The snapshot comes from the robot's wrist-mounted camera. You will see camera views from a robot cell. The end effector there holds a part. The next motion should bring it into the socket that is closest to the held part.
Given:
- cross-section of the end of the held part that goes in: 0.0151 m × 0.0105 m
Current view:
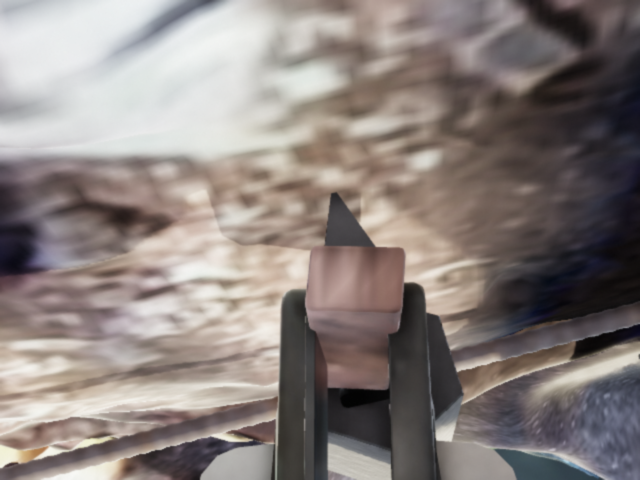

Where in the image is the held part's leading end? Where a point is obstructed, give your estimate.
(355, 366)
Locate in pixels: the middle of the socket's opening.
(378, 368)
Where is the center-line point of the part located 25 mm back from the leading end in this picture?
(353, 332)
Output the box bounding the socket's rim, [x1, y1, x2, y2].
[329, 329, 430, 409]
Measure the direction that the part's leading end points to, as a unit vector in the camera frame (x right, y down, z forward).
[0.06, 0.41, 0.91]
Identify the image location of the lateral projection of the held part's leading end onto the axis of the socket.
(378, 363)
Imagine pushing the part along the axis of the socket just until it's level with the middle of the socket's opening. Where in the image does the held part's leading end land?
(356, 371)
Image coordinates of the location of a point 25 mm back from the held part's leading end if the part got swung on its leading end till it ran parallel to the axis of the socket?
(351, 315)
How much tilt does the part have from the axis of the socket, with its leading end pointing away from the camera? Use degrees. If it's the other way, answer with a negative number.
8
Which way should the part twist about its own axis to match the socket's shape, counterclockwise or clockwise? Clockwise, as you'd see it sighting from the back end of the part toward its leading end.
Counterclockwise
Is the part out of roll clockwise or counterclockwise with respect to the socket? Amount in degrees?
Clockwise, 15 deg
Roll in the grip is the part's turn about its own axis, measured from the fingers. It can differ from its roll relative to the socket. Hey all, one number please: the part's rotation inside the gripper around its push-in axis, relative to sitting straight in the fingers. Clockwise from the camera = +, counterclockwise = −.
4°
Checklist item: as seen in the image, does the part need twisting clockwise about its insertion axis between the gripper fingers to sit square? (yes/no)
No
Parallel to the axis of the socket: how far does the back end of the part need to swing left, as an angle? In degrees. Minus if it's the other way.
1
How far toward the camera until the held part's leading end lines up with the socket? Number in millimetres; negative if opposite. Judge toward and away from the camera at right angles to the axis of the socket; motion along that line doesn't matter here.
0
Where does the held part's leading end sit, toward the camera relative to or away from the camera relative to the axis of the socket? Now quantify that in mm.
0 mm
